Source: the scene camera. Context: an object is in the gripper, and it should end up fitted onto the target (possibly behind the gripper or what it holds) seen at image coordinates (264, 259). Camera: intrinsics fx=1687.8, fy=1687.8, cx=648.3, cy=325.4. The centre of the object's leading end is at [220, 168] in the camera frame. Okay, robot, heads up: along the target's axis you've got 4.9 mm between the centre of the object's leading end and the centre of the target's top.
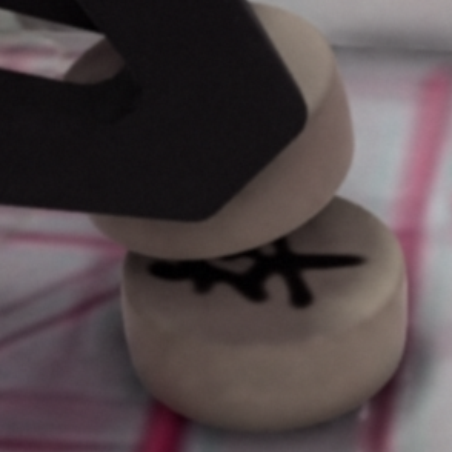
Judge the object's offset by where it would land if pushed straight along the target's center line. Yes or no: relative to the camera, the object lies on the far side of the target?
Yes
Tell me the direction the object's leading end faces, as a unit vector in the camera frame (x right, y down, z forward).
[0.07, 0.69, 0.72]
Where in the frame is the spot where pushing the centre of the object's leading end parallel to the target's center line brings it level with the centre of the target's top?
[223, 210]
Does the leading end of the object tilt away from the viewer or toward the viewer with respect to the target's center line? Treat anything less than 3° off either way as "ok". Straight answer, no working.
away
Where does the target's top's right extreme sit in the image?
[405, 251]
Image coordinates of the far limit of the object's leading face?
[213, 86]
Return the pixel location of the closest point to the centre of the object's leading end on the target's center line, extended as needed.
[262, 216]
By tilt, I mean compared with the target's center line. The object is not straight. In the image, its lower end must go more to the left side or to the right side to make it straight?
left
